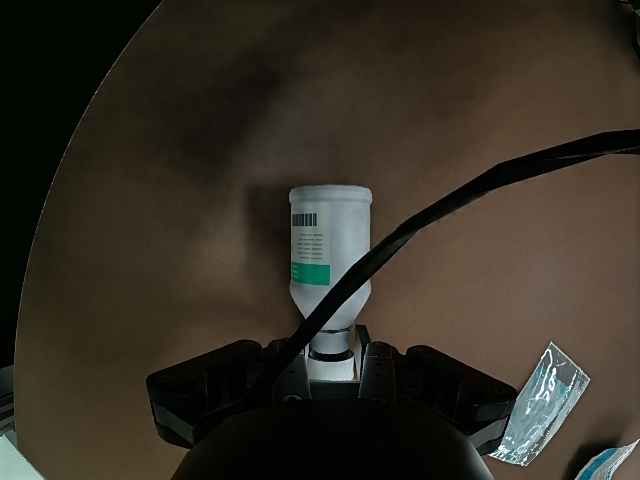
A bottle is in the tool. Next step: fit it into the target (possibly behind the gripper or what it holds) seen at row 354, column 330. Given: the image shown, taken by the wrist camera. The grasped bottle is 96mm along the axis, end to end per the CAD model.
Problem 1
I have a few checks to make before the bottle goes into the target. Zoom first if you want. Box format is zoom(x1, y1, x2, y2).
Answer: zoom(220, 190, 430, 400)
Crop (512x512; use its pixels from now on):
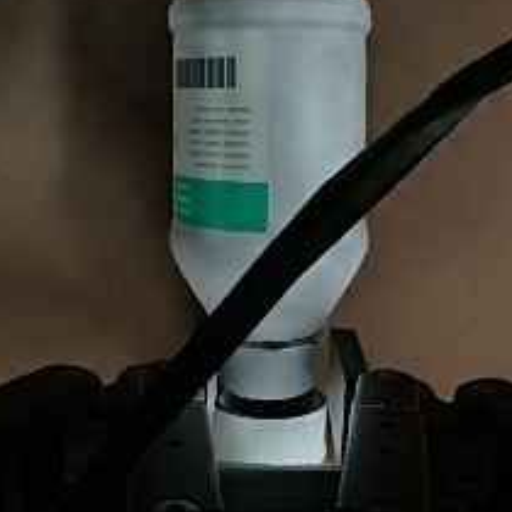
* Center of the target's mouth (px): (269, 399)
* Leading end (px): (267, 382)
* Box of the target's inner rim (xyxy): [219, 385, 318, 416]
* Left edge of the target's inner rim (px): (219, 399)
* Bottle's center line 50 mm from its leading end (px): (269, 189)
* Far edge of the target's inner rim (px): (269, 384)
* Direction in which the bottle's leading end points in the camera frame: [0.00, 1.00, 0.04]
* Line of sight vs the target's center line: 71°
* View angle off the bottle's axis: 68°
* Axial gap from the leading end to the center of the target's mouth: 5.7 mm
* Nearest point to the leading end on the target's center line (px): (269, 379)
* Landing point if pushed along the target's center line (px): (267, 403)

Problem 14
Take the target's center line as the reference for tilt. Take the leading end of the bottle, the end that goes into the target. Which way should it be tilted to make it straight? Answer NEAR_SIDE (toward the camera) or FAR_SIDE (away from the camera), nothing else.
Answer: NEAR_SIDE

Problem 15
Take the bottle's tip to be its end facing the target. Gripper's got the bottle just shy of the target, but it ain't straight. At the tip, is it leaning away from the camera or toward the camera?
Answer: Away

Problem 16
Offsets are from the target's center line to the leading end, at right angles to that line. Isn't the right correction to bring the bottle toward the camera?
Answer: No

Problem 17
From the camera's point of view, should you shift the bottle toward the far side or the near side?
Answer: The far side

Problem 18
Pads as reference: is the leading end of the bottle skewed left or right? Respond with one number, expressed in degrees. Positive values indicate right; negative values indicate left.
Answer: 3
